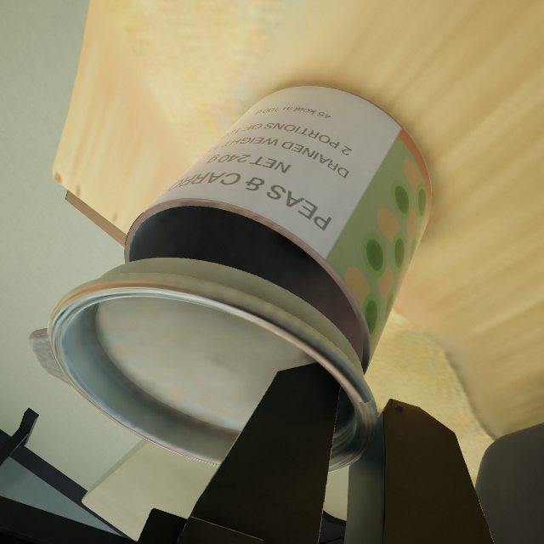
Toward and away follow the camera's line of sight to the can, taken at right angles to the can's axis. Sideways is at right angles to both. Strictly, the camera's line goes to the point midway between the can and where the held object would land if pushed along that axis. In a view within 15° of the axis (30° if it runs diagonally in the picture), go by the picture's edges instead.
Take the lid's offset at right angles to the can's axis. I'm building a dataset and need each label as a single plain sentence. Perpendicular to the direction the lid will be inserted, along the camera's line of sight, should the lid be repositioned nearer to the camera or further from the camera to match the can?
It should be repositioned further from the camera.
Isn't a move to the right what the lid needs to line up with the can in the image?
No
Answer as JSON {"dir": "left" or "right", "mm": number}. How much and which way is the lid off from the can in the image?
{"dir": "right", "mm": 2.2}
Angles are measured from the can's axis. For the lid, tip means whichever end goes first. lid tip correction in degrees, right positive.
11
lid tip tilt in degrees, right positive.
-11
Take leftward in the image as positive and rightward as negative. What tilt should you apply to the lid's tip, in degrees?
-11°
